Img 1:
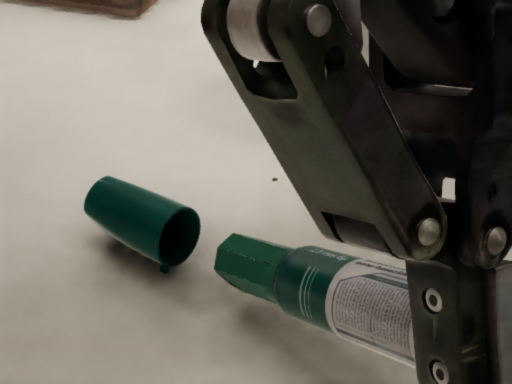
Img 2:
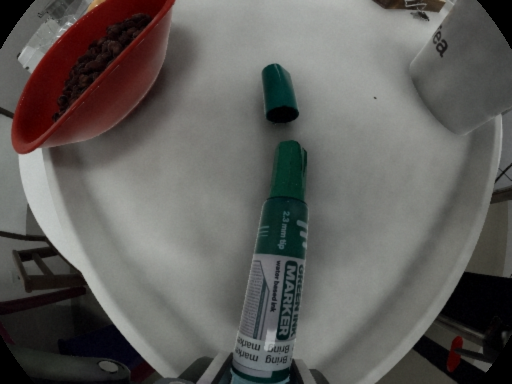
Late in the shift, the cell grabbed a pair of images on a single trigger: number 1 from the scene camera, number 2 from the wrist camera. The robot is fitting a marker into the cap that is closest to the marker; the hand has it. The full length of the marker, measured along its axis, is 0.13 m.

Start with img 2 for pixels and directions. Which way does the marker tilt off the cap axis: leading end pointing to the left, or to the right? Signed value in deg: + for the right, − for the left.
9.5
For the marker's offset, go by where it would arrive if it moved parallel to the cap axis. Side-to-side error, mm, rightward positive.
2.5 mm
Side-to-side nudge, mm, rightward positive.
-2.5 mm
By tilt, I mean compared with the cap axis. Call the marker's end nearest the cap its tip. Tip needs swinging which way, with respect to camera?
Toward the camera.
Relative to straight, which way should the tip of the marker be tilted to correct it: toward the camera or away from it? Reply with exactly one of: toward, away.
toward
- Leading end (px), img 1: (236, 259)
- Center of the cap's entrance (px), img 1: (178, 237)
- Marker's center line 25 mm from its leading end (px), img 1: (292, 277)
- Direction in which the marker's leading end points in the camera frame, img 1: [-0.59, -0.15, 0.79]
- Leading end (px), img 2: (291, 150)
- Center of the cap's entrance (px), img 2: (282, 115)
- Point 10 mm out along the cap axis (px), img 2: (284, 131)
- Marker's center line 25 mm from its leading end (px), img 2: (287, 197)
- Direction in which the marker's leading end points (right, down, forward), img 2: [0.16, -0.91, 0.39]
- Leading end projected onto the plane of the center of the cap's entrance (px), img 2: (286, 115)
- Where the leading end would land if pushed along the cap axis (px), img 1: (185, 234)
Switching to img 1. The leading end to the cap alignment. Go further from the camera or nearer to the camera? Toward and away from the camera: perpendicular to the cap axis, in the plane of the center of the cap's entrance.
Nearer
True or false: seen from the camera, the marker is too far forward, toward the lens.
False
